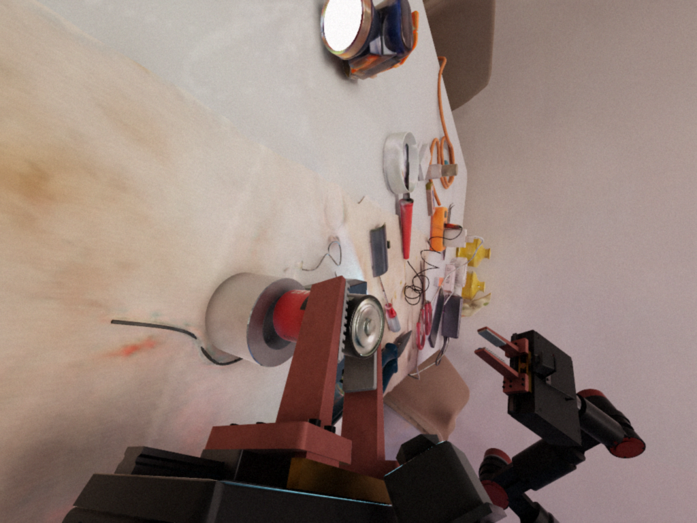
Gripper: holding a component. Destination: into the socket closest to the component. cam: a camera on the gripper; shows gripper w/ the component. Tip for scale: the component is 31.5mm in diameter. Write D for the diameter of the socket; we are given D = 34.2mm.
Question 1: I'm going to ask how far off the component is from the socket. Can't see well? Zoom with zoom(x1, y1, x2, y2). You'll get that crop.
zoom(190, 200, 400, 410)
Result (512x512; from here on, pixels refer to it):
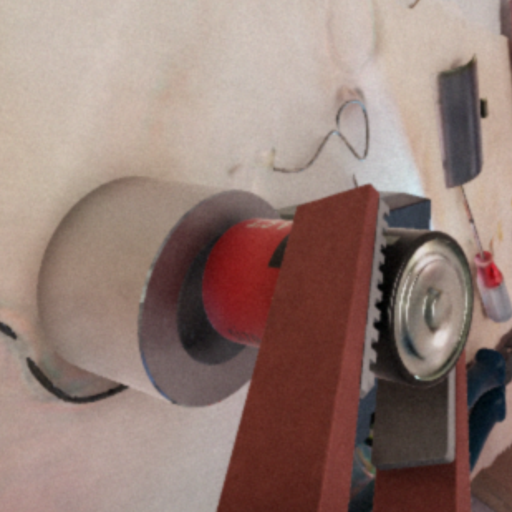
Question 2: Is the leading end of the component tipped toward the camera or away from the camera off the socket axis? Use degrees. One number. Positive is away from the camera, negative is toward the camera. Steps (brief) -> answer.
If it were straight, the component would be seen about 51° from end-on
It's seen about 41° from end-on
Its back end leans 51 - 41 = 10° toward the camera, so its leading end points away from the camera
Final answer: 10
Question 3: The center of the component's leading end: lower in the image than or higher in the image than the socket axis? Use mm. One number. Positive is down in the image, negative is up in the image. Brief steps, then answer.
Leading end at [251, 279], socket at [227, 297]
Gap along the axis ≈ 4.7 mm
Pushed straight in, it lands at [237, 276]
Its miss has a component of 22.4 px up in the image
Scale that way ≈ 3.97 px/mm
Offset = 22.4 / 3.97 = 5.6 mm
Final answer: -5.6
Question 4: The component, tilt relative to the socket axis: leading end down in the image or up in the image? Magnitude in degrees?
down, 2°
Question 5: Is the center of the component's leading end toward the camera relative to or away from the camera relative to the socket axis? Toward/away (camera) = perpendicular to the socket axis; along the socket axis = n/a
away
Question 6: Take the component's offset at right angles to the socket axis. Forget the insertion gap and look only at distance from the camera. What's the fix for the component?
Move it toward the camera.
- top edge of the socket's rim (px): [246, 232]
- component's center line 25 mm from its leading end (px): [321, 290]
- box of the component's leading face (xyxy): [200, 218, 295, 342]
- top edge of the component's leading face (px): [266, 220]
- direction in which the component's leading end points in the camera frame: [-0.79, 0.02, 0.62]
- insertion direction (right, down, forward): [-0.86, -0.08, 0.50]
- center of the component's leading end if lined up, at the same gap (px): [241, 300]
